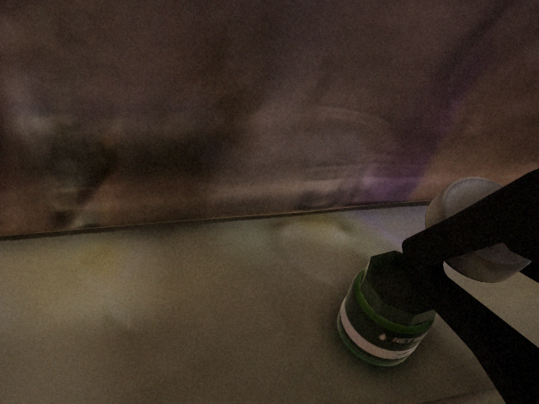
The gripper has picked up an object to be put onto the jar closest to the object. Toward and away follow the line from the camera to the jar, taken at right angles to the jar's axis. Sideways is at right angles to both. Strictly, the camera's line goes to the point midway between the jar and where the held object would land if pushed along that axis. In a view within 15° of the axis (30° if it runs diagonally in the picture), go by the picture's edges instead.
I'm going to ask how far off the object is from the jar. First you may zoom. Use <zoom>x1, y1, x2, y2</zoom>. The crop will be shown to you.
<zoom>289, 130, 539, 380</zoom>
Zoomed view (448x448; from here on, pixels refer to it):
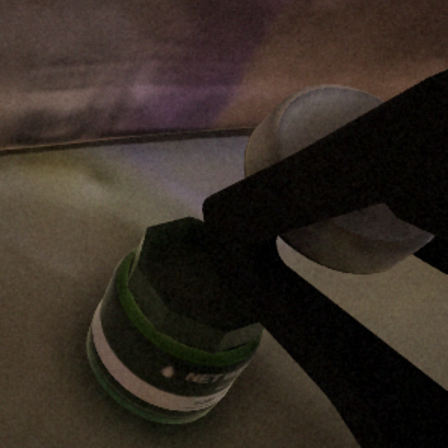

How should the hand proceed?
Swing the object's top 8 degrees to the left and 12 degrees away from the viewer, pivoting on its leading end. Shift the object 10 mm to the left and 12 mm toward the viewer. Then guide it straight on.
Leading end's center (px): (331, 188)
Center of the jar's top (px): (207, 271)
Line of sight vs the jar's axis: 46 degrees
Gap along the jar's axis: 21 mm
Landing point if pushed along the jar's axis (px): (280, 265)
